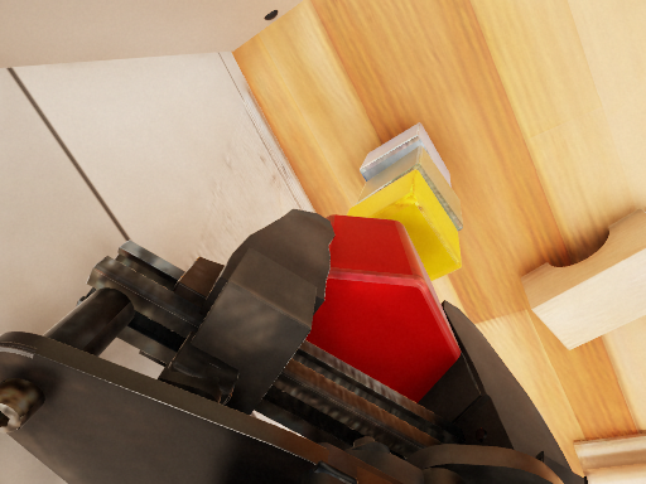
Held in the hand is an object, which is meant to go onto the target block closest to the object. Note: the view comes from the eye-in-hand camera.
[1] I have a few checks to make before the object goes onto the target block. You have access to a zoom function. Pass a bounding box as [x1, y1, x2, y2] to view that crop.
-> [210, 120, 530, 440]
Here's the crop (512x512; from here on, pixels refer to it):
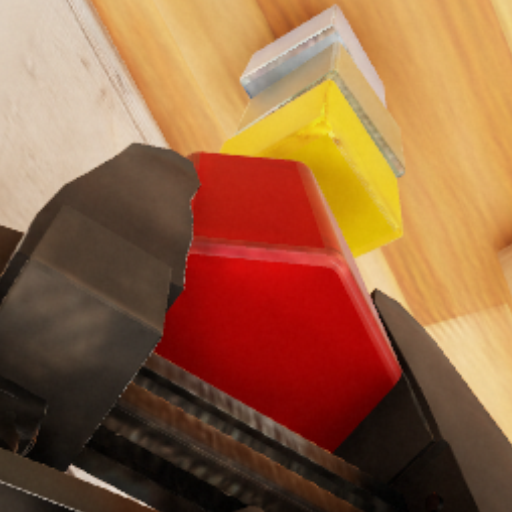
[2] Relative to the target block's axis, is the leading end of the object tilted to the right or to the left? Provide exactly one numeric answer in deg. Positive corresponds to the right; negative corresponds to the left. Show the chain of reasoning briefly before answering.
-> Leading end at (238,248)
30 mm back along its center line: (241,331)
If it were straight, that would be at (206,347)
The difference has a component of 30.7 px to the right
At about 6.67 px/mm, that's 30.7 / 6.67 = 4.6 mm
Its back end leans asin(4.6 / 30) = 9° that way, so its leading end points to the left
=> -9
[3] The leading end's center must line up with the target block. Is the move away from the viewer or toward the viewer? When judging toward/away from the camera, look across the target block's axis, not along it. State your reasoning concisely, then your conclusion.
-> Leading end at (238,248), target block at (299,215)
Gap along the axis ≈ 8.5 mm
Pushed straight on, it lands at (244,227)
Its miss has a component of 25.0 px away from the viewer
Scale that way ≈ 4.38 px/mm
Offset = 25.0 / 4.38 = 5.7 mm
=> toward
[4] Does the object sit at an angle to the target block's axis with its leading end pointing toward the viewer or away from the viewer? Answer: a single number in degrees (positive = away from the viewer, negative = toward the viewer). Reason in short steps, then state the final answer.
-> If it were straight, the object would be seen about 32° from end-on
It's seen about 24° from end-on
Its back end leans 32 - 24 = 8° toward the viewer, so its leading end points away from the viewer
=> 8
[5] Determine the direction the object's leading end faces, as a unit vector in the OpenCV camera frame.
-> [0.06, -0.34, 0.94]
